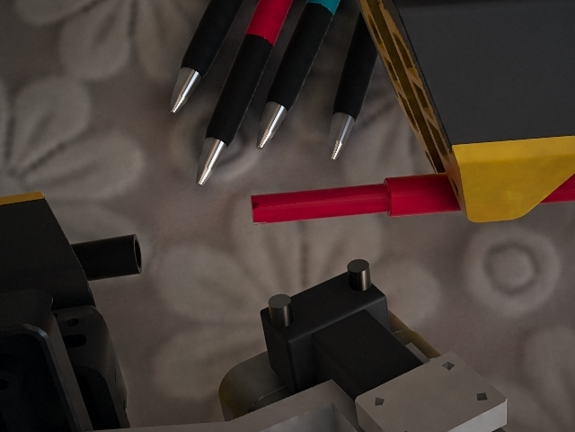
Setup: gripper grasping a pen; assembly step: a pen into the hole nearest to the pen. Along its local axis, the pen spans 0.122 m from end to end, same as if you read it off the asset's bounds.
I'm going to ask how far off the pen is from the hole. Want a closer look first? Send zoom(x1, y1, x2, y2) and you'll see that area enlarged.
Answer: zoom(50, 10, 400, 360)
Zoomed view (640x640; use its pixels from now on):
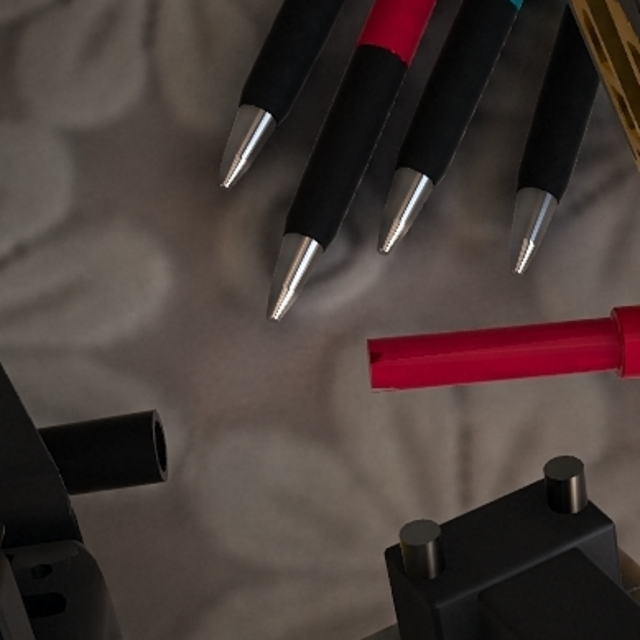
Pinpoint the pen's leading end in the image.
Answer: (369, 365)
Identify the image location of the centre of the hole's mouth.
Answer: (160, 446)
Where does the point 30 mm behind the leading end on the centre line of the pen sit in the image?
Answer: (581, 347)
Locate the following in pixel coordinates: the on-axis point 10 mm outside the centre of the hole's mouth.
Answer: (231, 435)
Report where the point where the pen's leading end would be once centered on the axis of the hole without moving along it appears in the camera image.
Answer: (376, 413)
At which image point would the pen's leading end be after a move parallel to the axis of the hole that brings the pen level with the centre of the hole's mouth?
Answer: (154, 398)
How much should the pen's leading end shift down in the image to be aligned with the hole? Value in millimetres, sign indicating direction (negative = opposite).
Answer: 7
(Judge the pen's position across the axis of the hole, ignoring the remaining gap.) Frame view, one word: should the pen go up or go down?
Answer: down
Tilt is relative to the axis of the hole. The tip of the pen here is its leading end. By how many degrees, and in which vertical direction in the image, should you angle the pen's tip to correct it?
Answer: 4° down
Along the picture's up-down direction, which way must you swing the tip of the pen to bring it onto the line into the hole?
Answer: Downward
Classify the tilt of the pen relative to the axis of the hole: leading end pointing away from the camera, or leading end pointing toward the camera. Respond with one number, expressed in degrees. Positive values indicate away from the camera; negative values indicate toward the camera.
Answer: -5
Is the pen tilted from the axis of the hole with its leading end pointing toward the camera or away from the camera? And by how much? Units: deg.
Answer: Toward, 5°
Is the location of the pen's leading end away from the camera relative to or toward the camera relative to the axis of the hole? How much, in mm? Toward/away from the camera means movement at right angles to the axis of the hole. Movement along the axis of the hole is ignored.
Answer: Away, 1 mm
